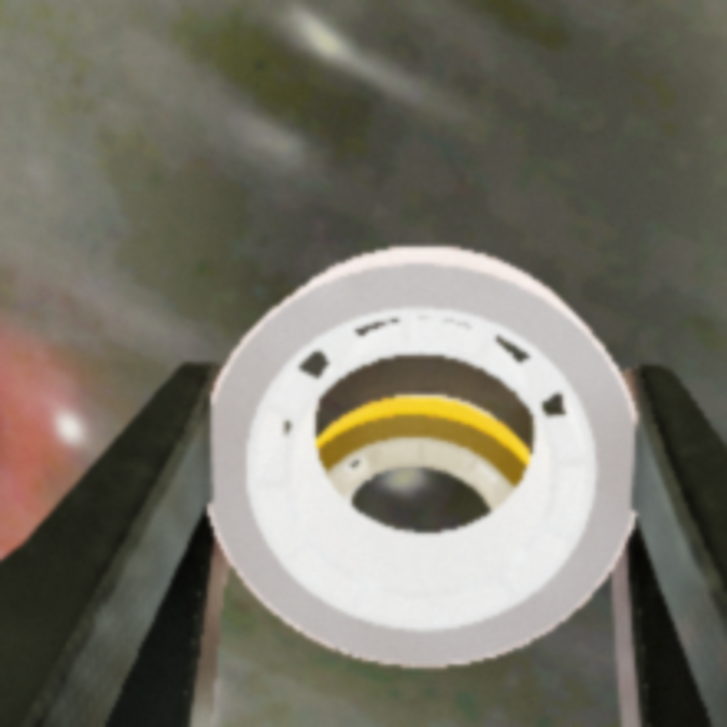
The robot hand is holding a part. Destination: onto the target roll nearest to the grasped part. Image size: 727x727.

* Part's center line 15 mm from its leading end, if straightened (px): [419, 466]
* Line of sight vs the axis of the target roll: 20°
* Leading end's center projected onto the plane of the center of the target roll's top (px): [432, 383]
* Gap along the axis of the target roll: 32.0 mm
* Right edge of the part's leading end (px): [613, 453]

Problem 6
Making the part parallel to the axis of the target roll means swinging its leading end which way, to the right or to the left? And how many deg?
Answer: Right, 1°
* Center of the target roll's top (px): [415, 544]
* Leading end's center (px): [424, 432]

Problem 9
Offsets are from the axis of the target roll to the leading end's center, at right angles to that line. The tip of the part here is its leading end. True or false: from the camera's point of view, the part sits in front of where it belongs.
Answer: True

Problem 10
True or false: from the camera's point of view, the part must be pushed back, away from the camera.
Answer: True
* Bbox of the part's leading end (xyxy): [236, 246, 615, 602]
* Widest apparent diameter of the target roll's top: 284 px
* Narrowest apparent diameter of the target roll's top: 253 px
